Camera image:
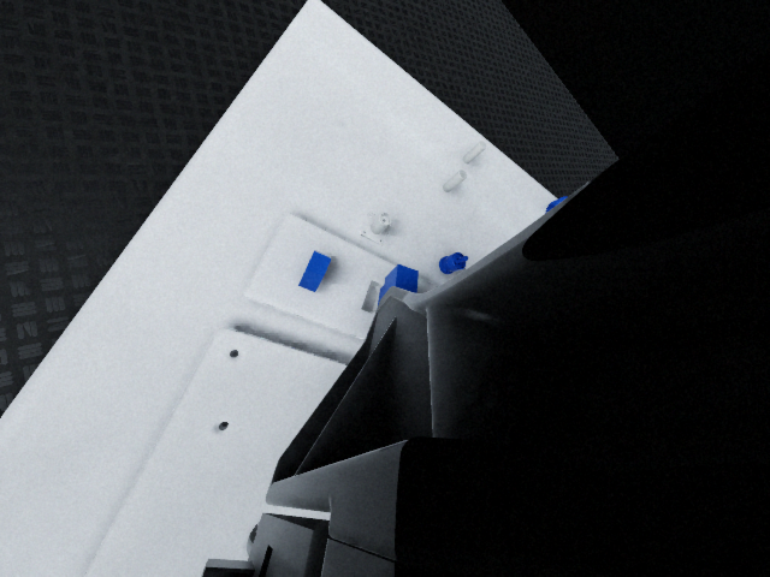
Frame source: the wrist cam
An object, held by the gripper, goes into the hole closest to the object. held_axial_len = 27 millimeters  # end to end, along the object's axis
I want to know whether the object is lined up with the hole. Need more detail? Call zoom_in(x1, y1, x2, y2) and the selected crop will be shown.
zoom_in(300, 250, 430, 380)
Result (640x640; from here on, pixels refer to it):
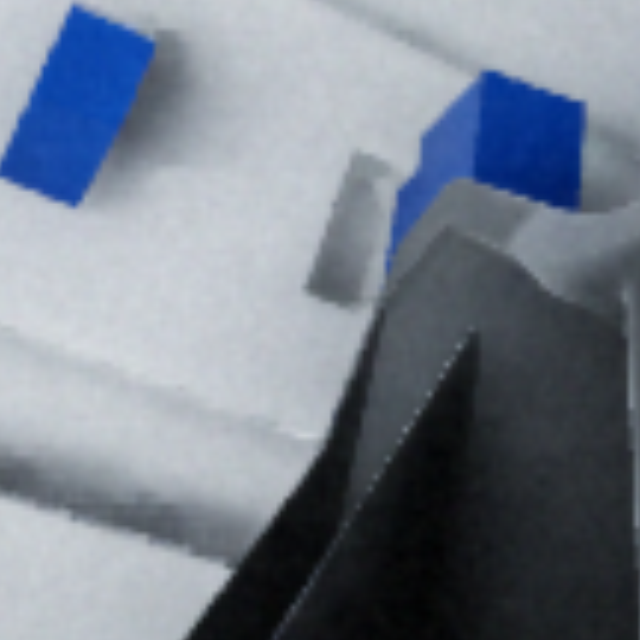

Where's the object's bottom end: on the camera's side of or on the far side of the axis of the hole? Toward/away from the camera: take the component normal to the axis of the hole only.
far side

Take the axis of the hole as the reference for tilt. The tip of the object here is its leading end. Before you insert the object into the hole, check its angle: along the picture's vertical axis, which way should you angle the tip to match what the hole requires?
Up

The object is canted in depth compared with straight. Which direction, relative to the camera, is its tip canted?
Toward the camera

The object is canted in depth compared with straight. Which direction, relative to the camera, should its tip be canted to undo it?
Away from the camera
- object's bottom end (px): (420, 263)
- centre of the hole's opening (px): (367, 234)
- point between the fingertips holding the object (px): (491, 235)
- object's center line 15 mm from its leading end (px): (475, 218)
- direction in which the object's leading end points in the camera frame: [-0.39, 0.37, 0.84]
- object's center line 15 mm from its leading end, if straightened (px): (477, 250)
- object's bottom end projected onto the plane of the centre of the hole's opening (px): (403, 267)
